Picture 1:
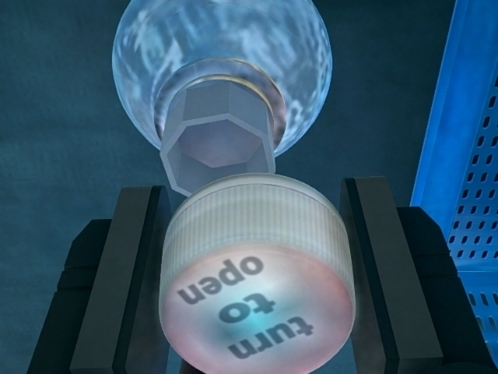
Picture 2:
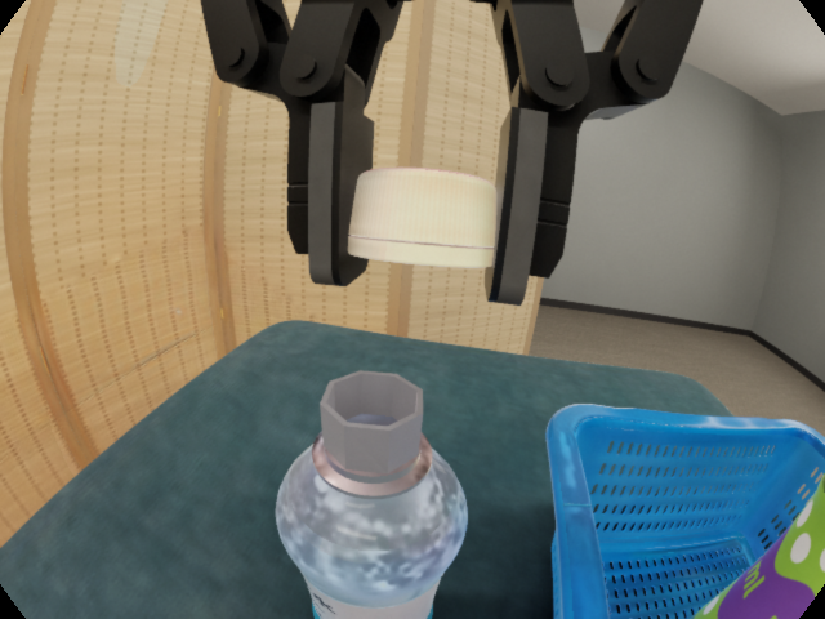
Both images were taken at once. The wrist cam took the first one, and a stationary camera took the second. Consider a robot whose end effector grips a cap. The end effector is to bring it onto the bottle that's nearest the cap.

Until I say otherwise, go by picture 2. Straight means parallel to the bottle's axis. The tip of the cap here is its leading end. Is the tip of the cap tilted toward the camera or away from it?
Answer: toward

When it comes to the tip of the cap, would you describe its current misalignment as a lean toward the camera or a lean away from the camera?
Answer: Toward

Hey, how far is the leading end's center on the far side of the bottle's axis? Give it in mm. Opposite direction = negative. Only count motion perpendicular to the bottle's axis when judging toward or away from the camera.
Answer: 3.6

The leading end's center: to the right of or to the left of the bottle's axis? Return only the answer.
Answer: Right
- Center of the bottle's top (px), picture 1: [218, 162]
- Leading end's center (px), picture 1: [256, 250]
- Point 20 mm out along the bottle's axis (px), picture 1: [215, 223]
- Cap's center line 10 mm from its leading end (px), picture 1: [256, 290]
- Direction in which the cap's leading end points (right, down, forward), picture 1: [0.01, -0.53, 0.85]
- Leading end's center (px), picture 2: [420, 257]
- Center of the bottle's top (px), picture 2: [373, 396]
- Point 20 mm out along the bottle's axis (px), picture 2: [376, 319]
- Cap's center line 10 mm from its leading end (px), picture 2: [424, 210]
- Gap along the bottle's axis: 33.4 mm
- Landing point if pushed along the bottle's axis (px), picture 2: [409, 390]
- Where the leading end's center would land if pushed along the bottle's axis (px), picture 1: [252, 141]

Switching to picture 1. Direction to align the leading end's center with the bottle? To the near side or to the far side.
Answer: Far side

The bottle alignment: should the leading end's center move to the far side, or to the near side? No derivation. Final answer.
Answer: Far side
